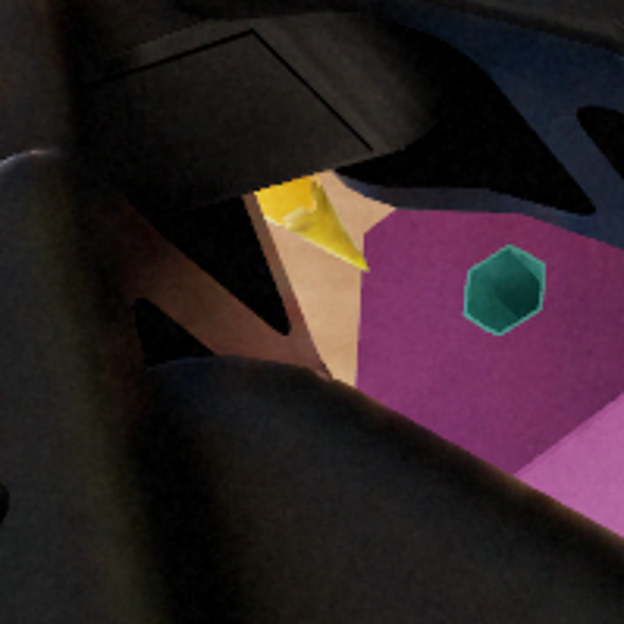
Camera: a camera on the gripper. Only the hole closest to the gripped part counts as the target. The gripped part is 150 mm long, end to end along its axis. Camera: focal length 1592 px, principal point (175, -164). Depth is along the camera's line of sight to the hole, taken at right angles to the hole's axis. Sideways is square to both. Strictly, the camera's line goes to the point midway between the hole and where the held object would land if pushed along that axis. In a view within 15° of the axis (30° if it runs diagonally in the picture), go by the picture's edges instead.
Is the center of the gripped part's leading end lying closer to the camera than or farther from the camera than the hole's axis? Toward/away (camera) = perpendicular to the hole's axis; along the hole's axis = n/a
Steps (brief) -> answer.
Leading end at (367, 269), hole at (504, 289)
Gap along the axis ≈ 15.8 mm
Pushed straight in, it lands at (432, 329)
Its miss has a component of 25.6 px farther from the camera
Scale that way ≈ 7.08 px/mm
Offset = 25.6 / 7.08 = 3.6 mm
Answer: Farther

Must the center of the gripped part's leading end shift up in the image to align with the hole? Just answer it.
Yes
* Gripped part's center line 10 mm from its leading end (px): (322, 225)
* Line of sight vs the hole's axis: 37 degrees
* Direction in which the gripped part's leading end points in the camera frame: [0.57, 0.63, 0.53]
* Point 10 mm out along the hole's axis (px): (465, 250)
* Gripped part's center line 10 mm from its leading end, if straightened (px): (323, 228)
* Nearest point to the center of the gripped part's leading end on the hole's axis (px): (442, 226)
